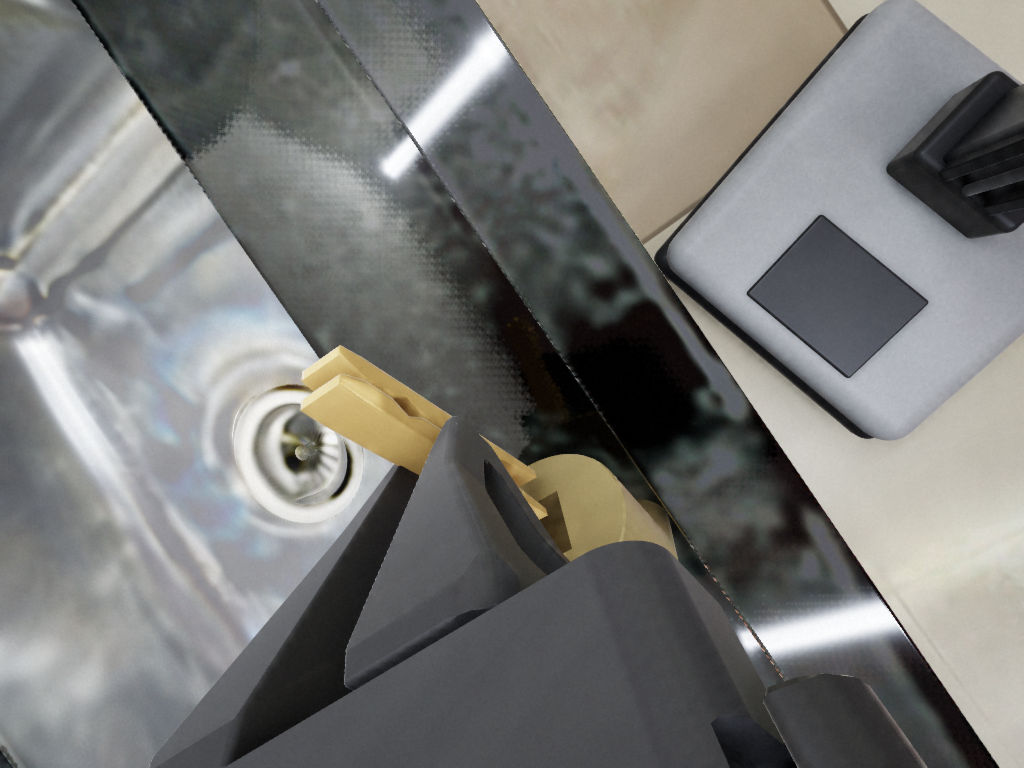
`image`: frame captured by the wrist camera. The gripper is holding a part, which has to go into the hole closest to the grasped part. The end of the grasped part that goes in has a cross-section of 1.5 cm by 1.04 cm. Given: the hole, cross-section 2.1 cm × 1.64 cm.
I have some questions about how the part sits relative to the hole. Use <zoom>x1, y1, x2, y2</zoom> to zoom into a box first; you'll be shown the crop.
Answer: <zoom>390, 390, 630, 630</zoom>
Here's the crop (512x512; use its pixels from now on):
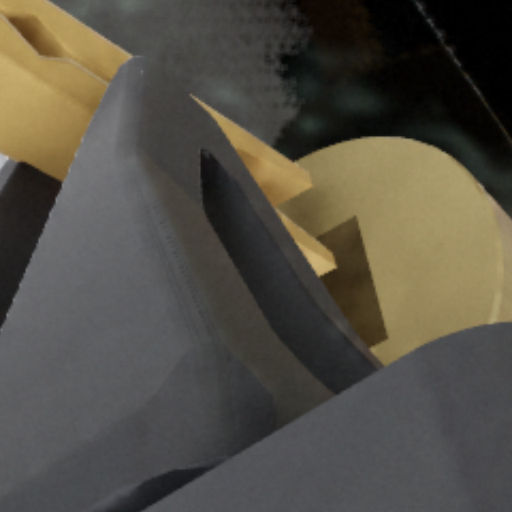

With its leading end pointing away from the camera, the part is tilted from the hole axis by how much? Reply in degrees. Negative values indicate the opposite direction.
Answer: 12

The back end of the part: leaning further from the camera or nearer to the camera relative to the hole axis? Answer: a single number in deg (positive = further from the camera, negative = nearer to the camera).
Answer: -12

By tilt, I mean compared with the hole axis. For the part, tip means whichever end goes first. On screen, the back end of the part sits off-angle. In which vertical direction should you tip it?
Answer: Up

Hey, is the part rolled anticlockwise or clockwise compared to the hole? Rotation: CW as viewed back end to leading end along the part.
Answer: Clockwise

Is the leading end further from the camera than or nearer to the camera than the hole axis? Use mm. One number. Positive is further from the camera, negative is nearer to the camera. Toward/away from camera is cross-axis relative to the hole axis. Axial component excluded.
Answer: 7

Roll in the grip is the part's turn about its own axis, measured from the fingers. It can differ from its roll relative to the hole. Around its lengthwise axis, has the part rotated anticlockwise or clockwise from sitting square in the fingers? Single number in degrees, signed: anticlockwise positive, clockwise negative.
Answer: -6
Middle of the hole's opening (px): (321, 301)
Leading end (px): (291, 234)
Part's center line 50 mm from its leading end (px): (57, 94)
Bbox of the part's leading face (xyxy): [248, 172, 336, 299]
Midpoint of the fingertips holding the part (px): (123, 119)
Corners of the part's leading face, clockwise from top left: (248, 204), (309, 172), (336, 267), (272, 299)
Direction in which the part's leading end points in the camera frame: [0.52, 0.46, 0.72]
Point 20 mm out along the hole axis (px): (236, 228)
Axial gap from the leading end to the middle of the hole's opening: 6 mm
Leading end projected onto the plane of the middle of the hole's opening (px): (313, 255)
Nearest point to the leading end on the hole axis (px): (297, 281)
